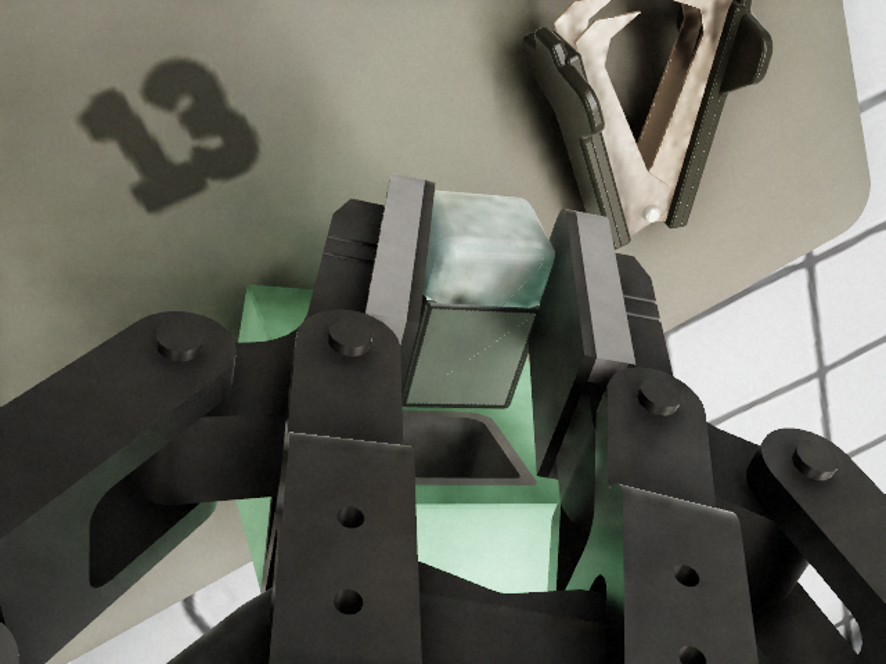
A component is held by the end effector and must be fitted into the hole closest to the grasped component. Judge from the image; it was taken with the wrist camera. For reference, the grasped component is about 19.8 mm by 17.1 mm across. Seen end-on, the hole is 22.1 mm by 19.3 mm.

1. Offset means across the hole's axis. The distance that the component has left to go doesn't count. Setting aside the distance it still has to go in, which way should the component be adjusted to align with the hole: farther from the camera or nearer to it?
Nearer
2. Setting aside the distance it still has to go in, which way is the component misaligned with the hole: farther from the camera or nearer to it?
Farther
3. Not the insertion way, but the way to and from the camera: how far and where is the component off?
6 mm too far from the camera
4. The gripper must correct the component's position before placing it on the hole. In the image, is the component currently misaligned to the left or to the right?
To the left
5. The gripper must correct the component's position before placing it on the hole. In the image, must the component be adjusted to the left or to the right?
To the right
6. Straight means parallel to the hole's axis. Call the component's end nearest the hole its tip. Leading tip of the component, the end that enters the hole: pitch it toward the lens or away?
Toward the lens
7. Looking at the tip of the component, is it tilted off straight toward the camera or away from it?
Away
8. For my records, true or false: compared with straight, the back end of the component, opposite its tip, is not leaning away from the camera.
True
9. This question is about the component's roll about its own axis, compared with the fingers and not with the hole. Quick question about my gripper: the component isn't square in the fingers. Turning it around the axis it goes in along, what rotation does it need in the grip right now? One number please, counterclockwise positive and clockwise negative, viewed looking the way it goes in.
-15°
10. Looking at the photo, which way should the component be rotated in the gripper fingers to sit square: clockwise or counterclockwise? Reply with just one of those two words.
clockwise
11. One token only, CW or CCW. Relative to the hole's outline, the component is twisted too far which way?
CW
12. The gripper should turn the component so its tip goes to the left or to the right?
So the tip goes to the right.
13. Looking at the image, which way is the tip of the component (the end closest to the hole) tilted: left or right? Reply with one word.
left
